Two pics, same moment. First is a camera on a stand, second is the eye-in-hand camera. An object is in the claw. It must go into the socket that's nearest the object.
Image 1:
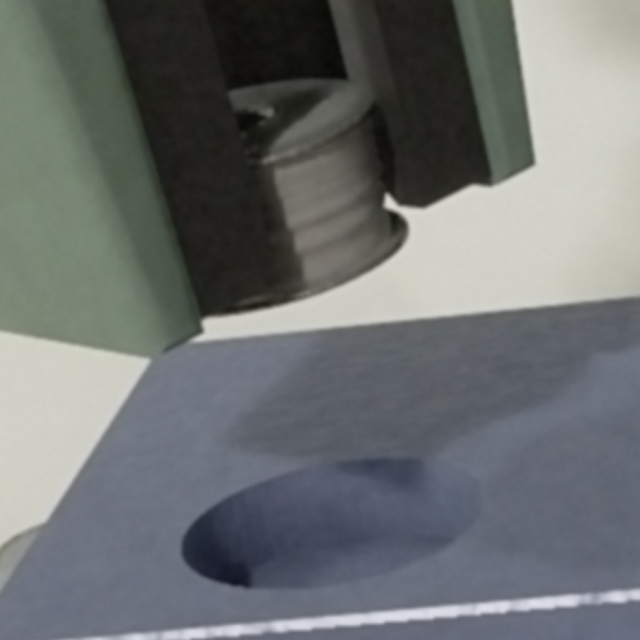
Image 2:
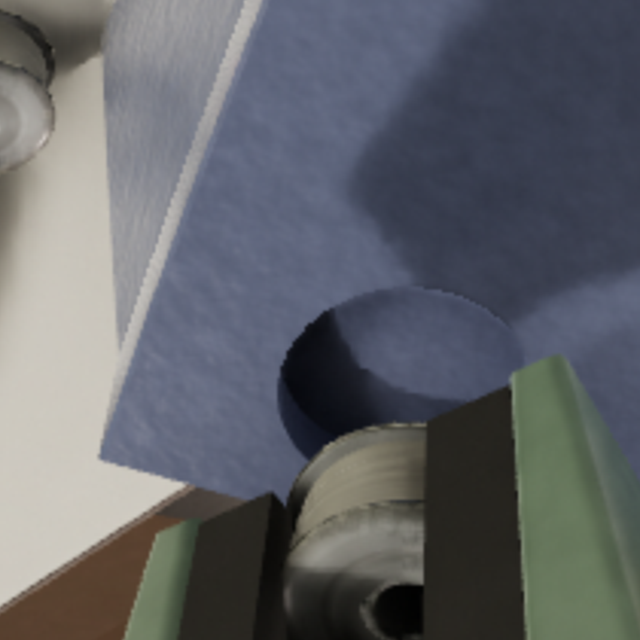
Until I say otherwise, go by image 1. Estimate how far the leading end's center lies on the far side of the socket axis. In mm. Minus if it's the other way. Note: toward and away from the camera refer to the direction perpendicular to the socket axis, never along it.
1.8

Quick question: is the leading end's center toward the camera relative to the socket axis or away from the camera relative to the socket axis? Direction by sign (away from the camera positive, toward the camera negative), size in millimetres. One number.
1.8

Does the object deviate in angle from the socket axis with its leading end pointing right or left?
right

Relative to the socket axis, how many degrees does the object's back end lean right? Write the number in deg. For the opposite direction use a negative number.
-4
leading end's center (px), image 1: (274, 271)
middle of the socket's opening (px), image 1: (333, 520)
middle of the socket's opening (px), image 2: (405, 395)
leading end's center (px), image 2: (412, 518)
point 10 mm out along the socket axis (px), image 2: (409, 459)
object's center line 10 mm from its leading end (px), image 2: (409, 598)
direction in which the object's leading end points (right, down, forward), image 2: [0.00, -0.67, 0.75]
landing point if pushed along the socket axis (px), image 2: (403, 381)
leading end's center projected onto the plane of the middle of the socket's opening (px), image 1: (327, 513)

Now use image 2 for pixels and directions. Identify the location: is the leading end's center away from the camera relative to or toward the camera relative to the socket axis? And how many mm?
toward, 1.8 mm

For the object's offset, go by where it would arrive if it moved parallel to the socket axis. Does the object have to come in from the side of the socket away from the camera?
No
